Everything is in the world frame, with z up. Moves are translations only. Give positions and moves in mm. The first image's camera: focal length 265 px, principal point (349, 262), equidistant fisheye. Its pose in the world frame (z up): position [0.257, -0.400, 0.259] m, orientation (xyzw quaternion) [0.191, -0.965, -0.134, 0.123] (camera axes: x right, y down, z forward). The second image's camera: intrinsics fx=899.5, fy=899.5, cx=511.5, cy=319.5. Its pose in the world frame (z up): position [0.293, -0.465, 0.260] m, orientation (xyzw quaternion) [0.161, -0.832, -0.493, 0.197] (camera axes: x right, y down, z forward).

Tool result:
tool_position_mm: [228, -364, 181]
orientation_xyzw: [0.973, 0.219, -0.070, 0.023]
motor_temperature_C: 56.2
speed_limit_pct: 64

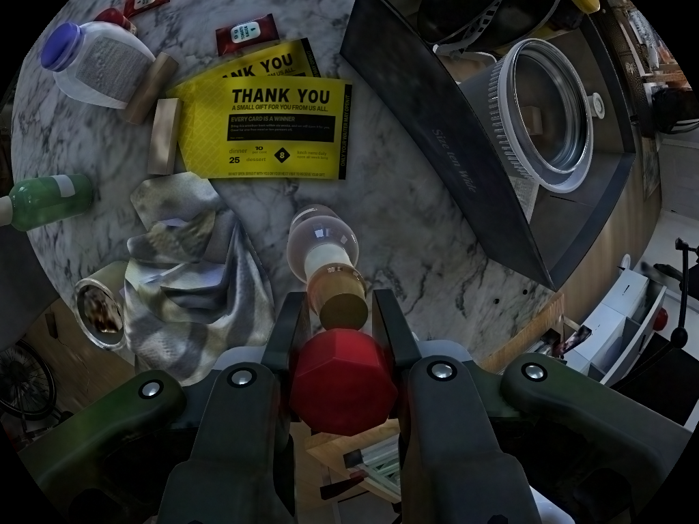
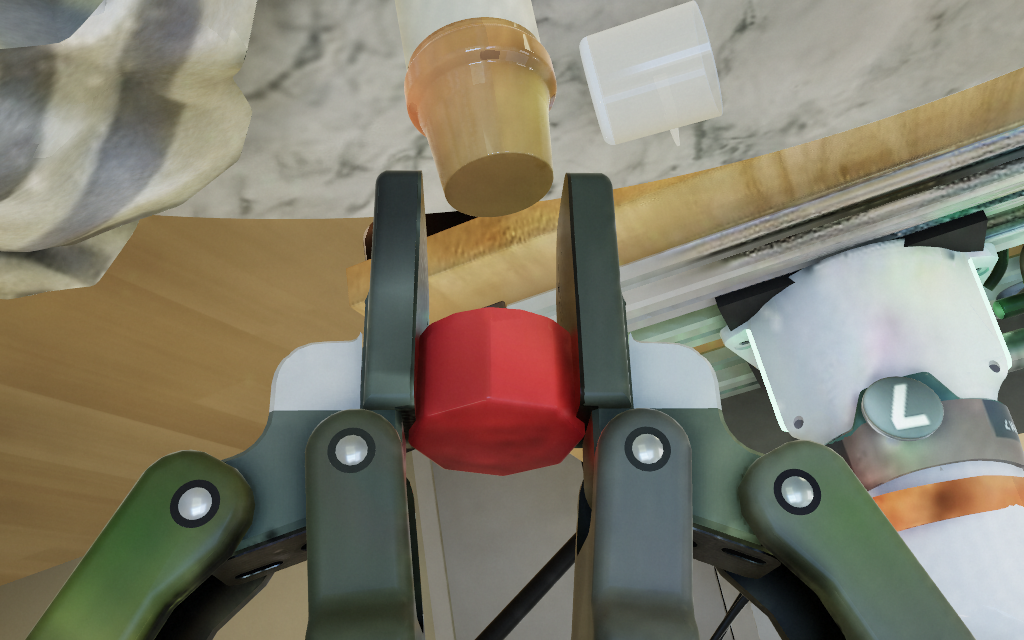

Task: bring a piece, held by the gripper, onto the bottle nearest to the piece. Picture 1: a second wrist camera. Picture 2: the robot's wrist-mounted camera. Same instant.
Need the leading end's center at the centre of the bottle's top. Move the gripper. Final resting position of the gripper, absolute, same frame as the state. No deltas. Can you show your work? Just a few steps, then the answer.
Now at [228, -364, 181]
Move by [-6, -1, -30]
x: 228 - 6 = 222
y: -364 - 1 = -365
z: 181 - 30 = 151
=> [222, -365, 151]

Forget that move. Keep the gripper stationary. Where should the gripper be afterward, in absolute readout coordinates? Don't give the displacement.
[228, -364, 181]
